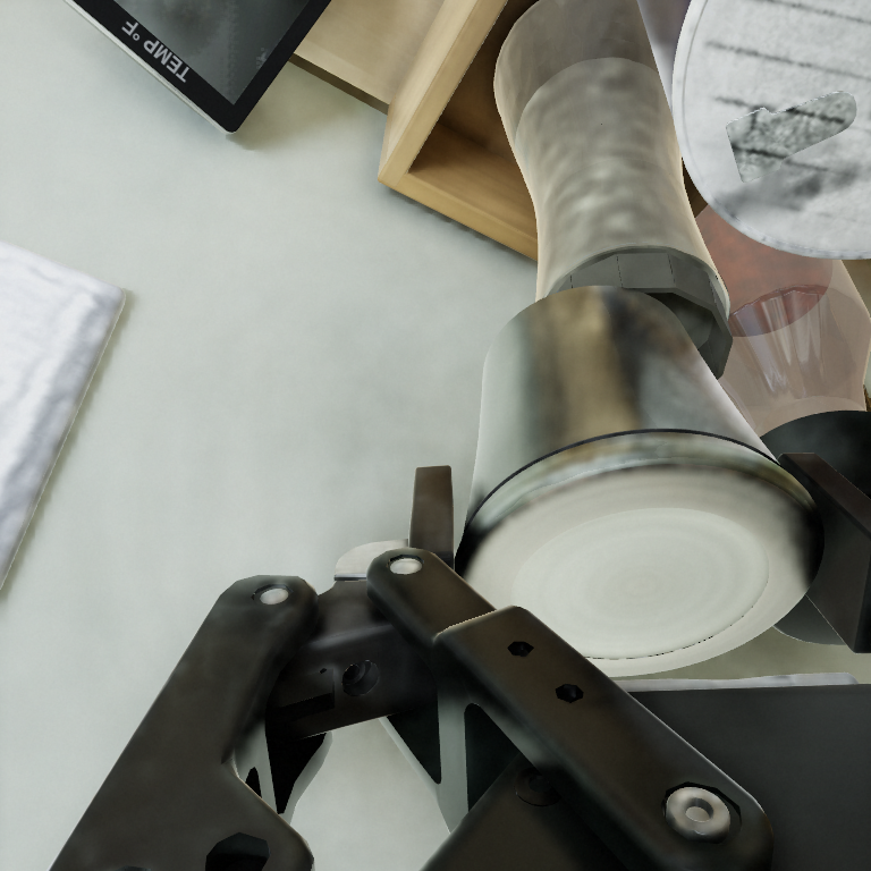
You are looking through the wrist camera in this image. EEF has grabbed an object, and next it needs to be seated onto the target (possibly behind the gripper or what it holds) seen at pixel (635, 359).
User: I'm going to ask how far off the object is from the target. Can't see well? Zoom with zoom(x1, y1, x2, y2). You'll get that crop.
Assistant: zoom(300, 160, 780, 640)
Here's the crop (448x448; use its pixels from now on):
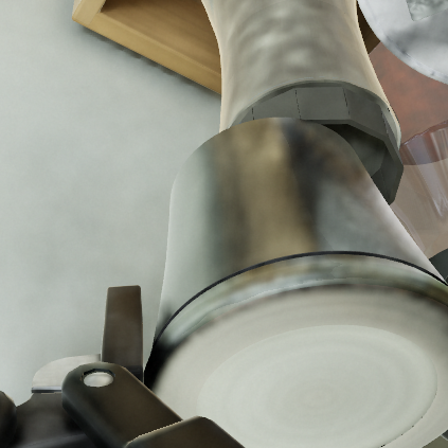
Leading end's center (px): [265, 198]
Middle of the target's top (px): [313, 186]
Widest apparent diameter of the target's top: 176 px
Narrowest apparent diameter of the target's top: 121 px
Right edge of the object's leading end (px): [364, 177]
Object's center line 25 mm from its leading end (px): [282, 268]
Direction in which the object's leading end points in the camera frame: [-0.02, -0.69, 0.72]
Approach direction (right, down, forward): [0.04, -0.76, 0.65]
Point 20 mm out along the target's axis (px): [323, 245]
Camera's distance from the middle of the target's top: 19.8 cm
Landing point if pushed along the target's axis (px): [264, 183]
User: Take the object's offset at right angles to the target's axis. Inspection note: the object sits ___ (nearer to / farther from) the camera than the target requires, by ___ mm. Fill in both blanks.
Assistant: Nearer to, 3.7 mm
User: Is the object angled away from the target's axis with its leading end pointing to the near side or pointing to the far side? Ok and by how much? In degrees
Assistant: 5° to the far side
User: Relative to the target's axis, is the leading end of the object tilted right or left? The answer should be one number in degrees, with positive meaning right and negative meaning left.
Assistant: -5
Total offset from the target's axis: 0.0124 m
